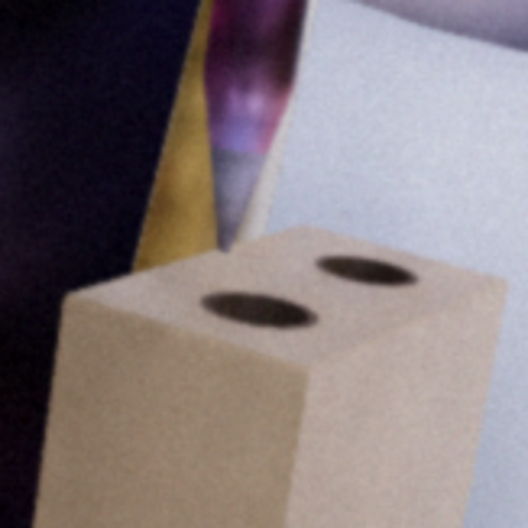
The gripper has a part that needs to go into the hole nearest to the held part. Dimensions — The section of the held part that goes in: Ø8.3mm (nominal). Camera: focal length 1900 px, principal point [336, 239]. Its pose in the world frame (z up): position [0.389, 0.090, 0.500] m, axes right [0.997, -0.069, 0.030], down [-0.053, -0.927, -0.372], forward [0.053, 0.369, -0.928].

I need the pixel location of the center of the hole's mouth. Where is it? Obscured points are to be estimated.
[259, 310]
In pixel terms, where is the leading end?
[223, 251]
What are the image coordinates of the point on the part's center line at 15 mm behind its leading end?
[249, 79]
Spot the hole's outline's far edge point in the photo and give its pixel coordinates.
[261, 296]
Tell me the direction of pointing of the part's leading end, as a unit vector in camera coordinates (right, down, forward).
[-0.15, 0.98, 0.13]
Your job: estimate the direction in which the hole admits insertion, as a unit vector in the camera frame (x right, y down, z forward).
[-0.16, 0.96, 0.23]
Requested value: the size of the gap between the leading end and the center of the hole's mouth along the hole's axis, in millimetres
5 mm
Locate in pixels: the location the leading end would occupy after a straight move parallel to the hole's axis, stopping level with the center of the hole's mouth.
[215, 305]
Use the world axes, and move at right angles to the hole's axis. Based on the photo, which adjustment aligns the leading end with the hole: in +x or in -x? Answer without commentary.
+x
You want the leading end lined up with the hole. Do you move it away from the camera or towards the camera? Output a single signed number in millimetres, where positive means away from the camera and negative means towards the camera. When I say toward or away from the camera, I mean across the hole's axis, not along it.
1
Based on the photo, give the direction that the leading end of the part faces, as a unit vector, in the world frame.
[-0.20, -0.85, -0.49]
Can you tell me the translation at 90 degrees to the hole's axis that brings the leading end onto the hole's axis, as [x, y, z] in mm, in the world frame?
[3.8, -0.4, -0.8]
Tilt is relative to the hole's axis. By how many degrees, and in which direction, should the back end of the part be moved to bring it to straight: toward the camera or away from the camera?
6°, toward the camera
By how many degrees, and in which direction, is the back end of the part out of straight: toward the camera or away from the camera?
6°, away from the camera
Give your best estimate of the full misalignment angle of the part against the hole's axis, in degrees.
6°
